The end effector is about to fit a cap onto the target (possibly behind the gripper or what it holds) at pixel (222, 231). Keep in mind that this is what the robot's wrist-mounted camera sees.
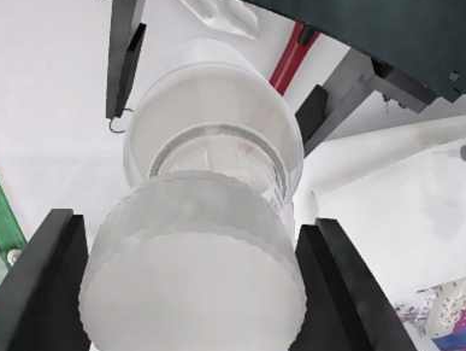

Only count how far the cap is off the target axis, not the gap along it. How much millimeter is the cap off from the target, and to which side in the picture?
6.9 mm to the left
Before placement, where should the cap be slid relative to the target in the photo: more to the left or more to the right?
It should be slid more to the right.
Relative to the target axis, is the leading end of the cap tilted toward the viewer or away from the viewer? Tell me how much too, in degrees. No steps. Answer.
1° toward
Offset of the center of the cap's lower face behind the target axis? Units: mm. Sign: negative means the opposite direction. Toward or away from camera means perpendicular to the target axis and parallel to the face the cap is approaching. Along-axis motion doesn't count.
-5.0
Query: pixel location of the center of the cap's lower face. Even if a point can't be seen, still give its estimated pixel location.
[192, 257]
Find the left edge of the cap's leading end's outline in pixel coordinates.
[99, 263]
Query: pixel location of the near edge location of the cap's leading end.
[184, 168]
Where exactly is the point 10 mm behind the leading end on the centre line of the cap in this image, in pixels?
[192, 290]
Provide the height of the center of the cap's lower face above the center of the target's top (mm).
16.8
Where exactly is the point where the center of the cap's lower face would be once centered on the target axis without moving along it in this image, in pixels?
[227, 275]
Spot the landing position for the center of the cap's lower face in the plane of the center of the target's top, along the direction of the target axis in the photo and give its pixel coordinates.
[192, 215]
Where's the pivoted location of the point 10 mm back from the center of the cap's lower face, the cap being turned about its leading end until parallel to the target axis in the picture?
[192, 290]
